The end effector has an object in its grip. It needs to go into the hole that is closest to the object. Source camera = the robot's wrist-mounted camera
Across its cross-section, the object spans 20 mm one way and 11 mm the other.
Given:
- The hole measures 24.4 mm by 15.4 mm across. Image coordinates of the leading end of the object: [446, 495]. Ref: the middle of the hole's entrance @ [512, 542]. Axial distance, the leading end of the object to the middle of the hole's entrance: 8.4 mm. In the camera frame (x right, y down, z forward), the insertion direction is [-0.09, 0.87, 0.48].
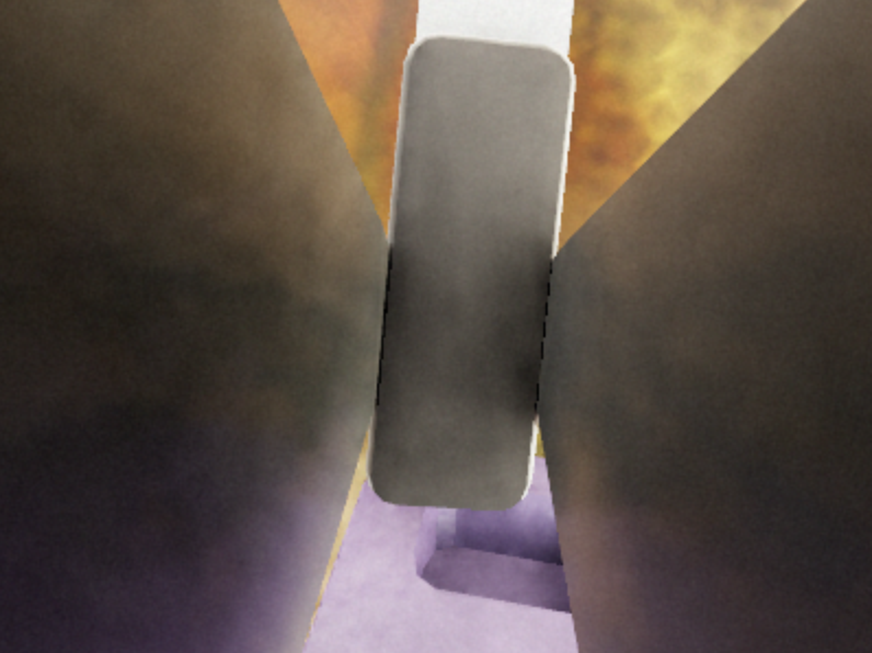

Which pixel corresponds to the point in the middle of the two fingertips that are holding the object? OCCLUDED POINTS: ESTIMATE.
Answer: [457, 298]
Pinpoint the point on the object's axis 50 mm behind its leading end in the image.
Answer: [487, 90]
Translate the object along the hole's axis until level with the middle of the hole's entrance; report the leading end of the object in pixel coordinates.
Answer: [443, 538]
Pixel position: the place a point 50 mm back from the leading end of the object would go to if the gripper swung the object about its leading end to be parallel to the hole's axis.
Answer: [471, 131]
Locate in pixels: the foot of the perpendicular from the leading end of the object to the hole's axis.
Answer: [518, 499]
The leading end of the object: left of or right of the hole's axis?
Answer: left
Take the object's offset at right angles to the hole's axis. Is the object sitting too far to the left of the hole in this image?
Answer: Yes
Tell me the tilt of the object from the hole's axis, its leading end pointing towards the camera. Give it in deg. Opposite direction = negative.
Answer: 25
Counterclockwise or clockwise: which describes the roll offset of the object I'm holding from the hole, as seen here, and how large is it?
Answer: Counterclockwise, 10°.
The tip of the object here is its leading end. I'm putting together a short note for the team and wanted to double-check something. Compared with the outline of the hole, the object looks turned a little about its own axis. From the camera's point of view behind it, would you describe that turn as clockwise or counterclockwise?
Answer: Counterclockwise
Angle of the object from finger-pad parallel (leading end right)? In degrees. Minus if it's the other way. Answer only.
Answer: 0
